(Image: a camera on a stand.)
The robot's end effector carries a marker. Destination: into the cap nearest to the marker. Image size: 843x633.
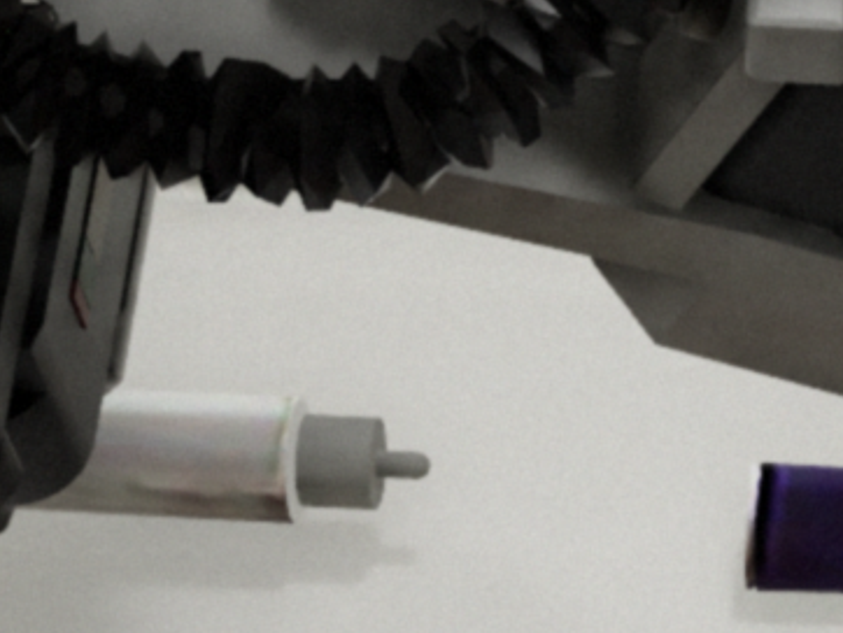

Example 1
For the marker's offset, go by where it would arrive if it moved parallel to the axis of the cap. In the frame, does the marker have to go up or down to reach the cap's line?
It has to go down in the frame.
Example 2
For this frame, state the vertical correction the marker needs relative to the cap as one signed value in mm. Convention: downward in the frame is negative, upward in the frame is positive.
-4.6 mm
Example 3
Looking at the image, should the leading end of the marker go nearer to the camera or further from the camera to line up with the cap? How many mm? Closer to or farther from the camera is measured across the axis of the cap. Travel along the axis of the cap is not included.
Hard to tell from this view: probably between 4.0 mm nearer and 13.0 mm further. I'd look again from closer, or from another side.
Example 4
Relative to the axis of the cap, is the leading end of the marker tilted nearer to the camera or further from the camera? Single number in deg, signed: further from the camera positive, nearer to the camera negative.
-1
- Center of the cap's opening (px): (749,526)
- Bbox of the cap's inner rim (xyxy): [746, 473, 753, 578]
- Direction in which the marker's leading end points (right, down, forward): [1.00, 0.05, -0.08]
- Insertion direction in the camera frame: [1.00, 0.04, -0.05]
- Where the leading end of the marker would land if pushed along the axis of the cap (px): (750,479)
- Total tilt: 1°
